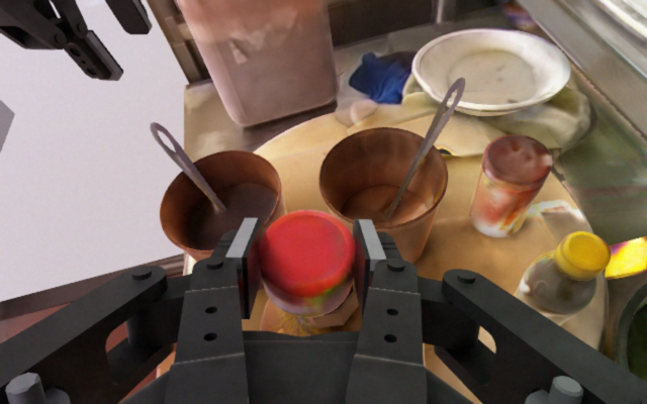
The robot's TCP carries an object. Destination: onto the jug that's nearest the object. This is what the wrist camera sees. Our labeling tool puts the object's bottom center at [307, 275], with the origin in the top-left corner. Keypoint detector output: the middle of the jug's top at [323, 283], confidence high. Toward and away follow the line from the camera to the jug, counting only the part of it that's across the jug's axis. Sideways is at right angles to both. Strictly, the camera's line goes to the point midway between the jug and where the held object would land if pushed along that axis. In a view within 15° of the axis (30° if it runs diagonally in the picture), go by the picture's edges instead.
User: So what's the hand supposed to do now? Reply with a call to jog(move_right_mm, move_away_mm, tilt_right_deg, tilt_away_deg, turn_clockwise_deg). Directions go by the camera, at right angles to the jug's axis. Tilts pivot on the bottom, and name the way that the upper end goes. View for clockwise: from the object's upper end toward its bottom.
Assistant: jog(4.7, 2.5, -10, 1, 0)
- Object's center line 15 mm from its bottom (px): [307, 256]
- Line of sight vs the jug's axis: 24.5°
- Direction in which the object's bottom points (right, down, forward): [-0.03, 0.61, 0.79]
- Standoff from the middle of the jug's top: 18.3 mm
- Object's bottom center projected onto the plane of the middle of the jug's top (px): [315, 292]
